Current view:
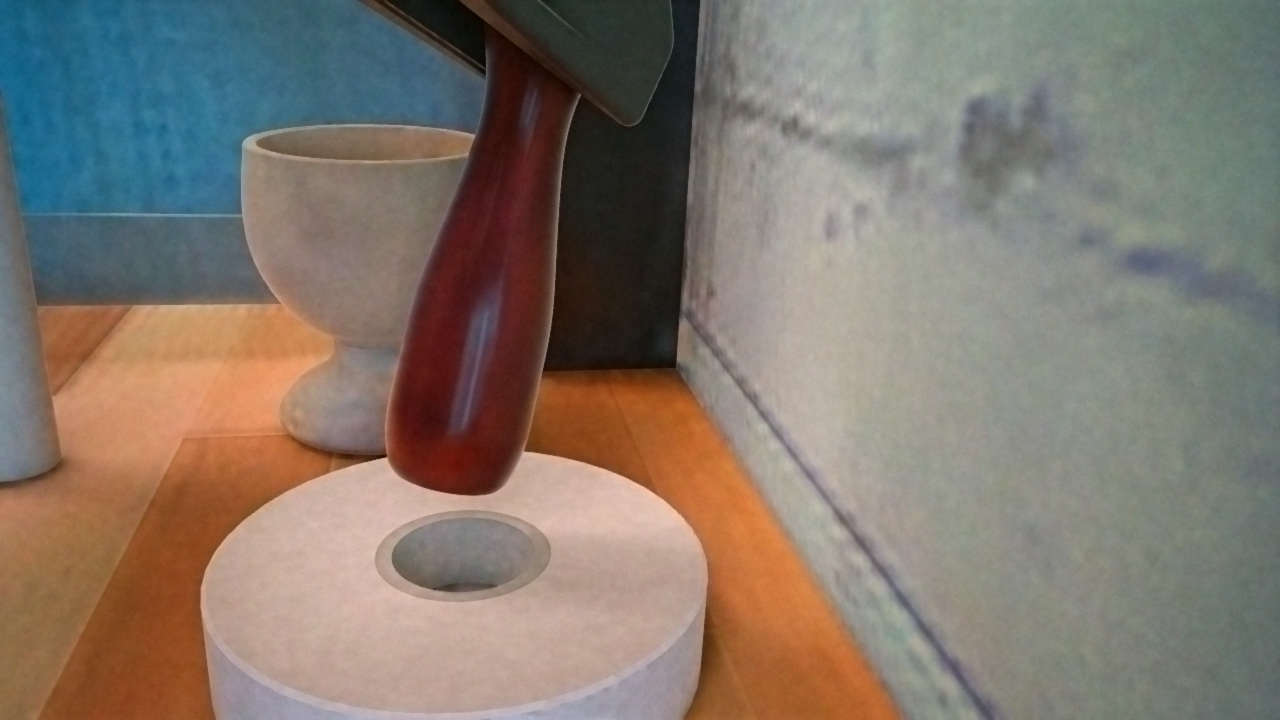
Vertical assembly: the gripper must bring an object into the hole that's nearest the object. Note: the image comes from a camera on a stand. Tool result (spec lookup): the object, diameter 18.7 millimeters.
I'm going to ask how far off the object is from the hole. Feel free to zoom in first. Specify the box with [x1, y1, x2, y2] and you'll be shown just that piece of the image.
[190, 0, 890, 700]
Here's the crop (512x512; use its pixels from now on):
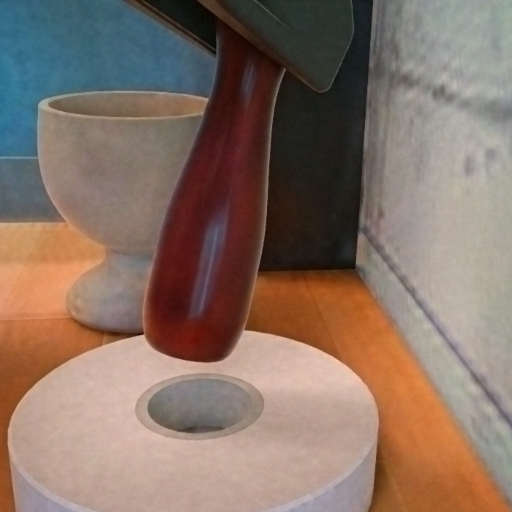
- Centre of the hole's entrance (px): [200, 404]
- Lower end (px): [187, 347]
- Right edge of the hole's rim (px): [252, 401]
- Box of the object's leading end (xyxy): [142, 332, 232, 364]
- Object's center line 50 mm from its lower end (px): [248, 72]
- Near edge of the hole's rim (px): [201, 433]
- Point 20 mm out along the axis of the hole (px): [199, 305]
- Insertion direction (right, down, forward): [-0.05, 0.94, 0.35]
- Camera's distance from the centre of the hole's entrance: 14.4 cm
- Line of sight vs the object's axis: 72.7°
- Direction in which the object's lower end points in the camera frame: [-0.24, 0.96, 0.15]
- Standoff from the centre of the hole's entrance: 11.6 mm
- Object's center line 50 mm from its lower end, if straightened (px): [182, 64]
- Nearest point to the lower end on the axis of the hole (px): [199, 348]
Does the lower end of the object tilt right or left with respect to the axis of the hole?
Left
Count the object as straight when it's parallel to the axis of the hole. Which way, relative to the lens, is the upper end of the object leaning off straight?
Away from the lens
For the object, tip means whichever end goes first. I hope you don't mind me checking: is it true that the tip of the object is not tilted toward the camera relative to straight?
No
